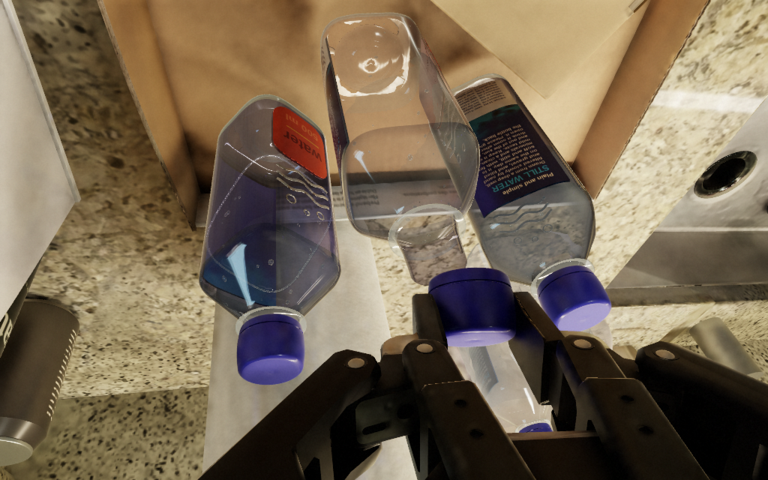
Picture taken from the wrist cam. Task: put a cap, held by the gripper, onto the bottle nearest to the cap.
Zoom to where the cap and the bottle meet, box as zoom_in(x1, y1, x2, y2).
zoom_in(370, 200, 540, 370)
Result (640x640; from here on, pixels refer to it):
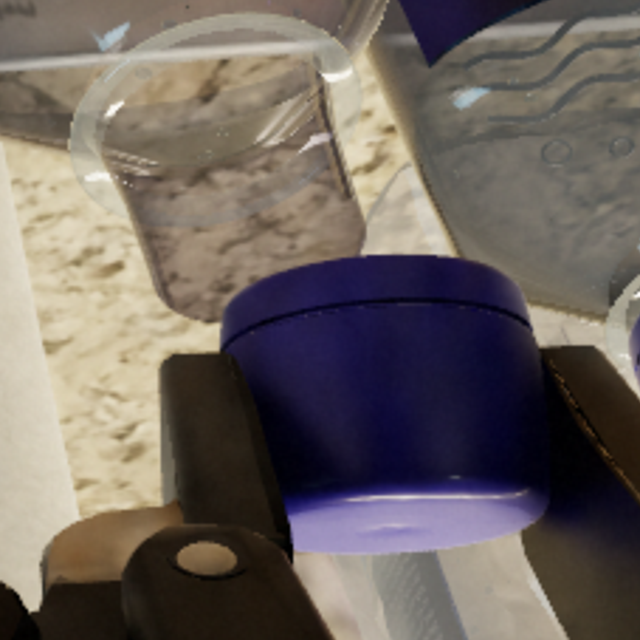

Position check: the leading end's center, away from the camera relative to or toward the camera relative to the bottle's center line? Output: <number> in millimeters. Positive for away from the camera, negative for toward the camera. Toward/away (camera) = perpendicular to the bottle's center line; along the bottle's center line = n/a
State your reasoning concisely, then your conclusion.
Leading end at (369, 303), bottle at (259, 256)
Gap along the axis ≈ 11.9 mm
Pushed straight on, it lands at (335, 210)
Its miss has a component of 18.7 px toward the camera
Scale that way ≈ 5.82 px/mm
Offset = 18.7 / 5.82 = 3.2 mm
Answer: -3.2

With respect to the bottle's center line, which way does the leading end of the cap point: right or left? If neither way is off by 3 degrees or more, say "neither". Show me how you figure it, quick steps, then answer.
Leading end at (369, 303)
20 mm back along its center line: (390, 508)
If it were straight, that would be at (436, 479)
The difference has a component of 52.8 px left
At about 11.05 px/mm, that's 52.8 / 11.05 = 4.8 mm
Its back end leans asin(4.8 / 20) = 14° that way, so its leading end points right
Answer: right

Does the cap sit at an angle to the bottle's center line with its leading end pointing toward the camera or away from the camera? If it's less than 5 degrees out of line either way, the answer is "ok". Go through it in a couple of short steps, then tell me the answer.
If it were straight, the cap would be seen about 56° from end-on
It's seen about 72° from end-on
Its back end leans 72 - 56 = 16° away from the camera, so its leading end points toward the camera
Answer: toward

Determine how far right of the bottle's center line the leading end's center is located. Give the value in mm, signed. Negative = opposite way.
8.9
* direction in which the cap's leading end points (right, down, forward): [-0.02, -0.92, 0.40]
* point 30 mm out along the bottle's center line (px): (342, 507)
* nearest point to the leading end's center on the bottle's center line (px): (289, 349)
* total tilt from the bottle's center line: 21 degrees
